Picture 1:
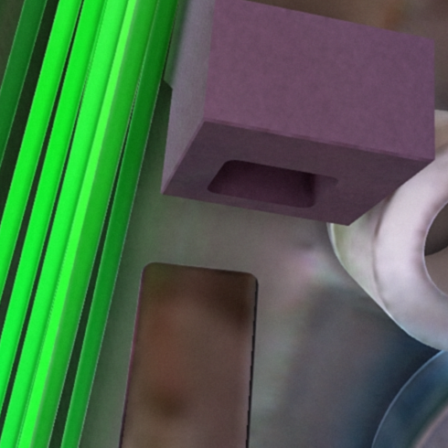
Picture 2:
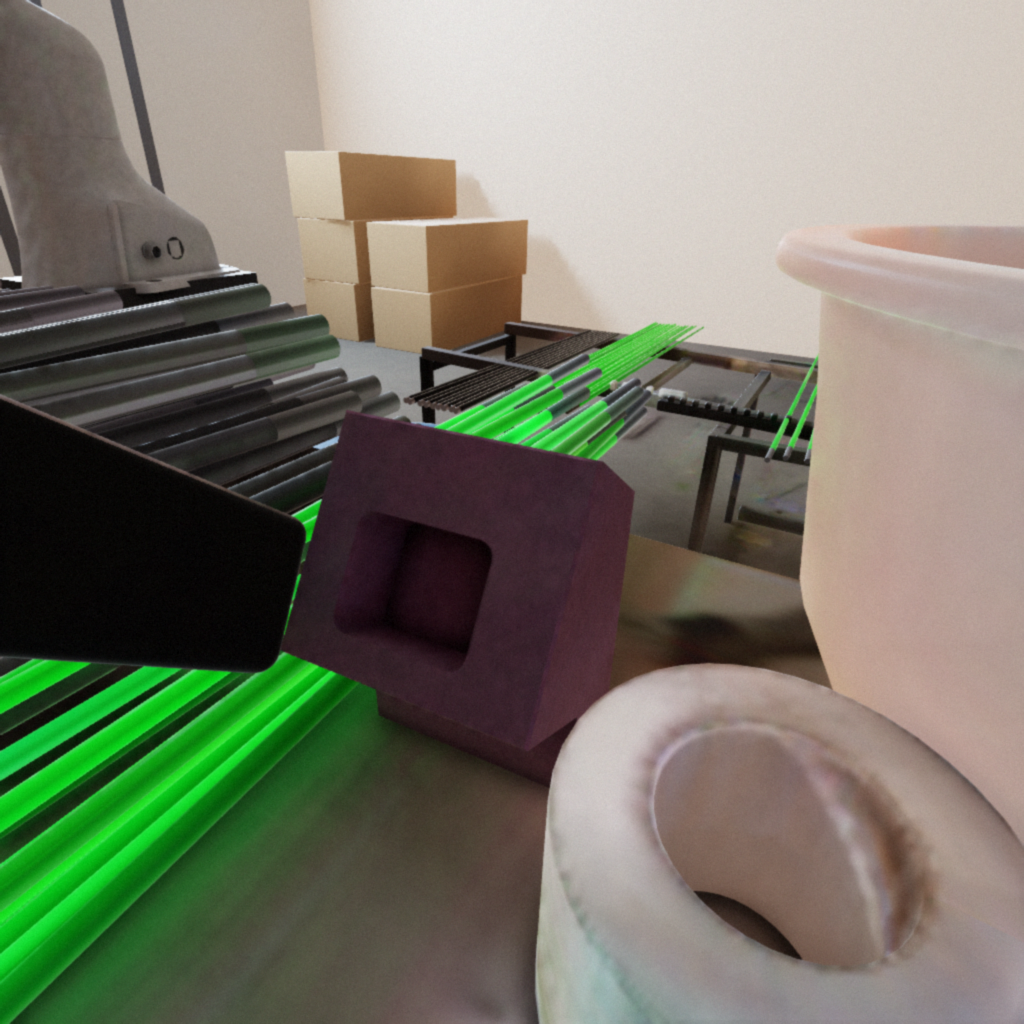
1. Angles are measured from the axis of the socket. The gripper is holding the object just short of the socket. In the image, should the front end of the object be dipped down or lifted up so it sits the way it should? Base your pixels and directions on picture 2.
up
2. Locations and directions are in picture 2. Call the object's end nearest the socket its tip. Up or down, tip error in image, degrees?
Down 9°
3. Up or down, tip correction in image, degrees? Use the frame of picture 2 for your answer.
Up 9°
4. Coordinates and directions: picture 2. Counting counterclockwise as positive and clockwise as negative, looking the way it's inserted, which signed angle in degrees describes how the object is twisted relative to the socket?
10°
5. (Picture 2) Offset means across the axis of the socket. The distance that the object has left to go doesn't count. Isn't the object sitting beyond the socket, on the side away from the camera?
Yes
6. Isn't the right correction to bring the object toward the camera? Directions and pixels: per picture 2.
Yes
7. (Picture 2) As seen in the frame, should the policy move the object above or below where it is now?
Above
